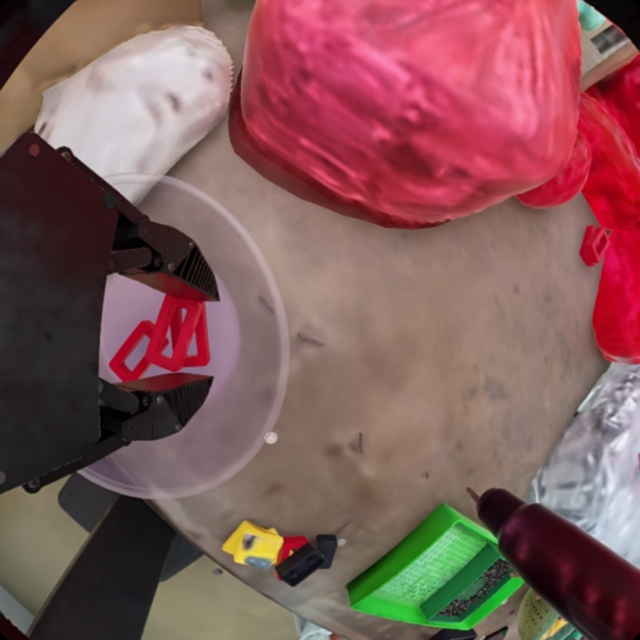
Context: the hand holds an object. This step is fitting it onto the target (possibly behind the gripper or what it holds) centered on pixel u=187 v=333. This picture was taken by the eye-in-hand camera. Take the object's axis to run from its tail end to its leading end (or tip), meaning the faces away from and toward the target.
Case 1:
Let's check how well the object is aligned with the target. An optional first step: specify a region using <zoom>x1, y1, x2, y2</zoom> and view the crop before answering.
<zoom>110, 260, 230, 380</zoom>
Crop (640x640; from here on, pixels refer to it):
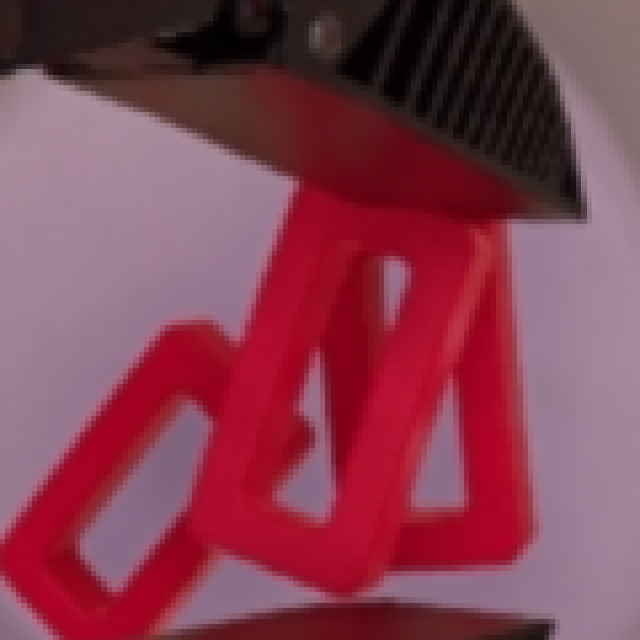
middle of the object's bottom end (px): x=350, y=387
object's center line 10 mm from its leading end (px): x=325, y=383
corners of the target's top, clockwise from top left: x=304, y=209, x=489, y=191, x=525, y=568, x=342, y=579
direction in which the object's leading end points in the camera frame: [-0.17, 0.08, 0.98]
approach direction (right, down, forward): [-0.15, -0.06, 0.99]
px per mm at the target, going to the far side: 7.6
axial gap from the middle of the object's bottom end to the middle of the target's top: 3.6 mm
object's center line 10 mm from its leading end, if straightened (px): x=324, y=396
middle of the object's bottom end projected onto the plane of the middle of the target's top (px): x=359, y=384
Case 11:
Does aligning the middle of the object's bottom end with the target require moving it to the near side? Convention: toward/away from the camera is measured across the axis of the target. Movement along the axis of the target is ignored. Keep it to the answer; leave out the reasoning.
yes
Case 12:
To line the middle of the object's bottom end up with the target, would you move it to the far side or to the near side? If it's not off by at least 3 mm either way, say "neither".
near side
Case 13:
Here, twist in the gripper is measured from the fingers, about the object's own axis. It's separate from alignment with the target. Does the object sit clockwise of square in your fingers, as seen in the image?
Yes
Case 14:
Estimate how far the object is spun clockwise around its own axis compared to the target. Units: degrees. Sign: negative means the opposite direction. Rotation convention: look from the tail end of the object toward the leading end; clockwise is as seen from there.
24
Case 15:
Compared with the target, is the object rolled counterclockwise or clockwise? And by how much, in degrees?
clockwise, 24°
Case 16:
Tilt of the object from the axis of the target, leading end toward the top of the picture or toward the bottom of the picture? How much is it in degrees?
down, 8°
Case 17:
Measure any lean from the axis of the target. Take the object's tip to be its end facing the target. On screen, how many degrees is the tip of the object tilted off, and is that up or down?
8°, down
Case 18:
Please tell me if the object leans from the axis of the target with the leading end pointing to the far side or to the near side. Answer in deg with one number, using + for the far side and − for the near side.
4
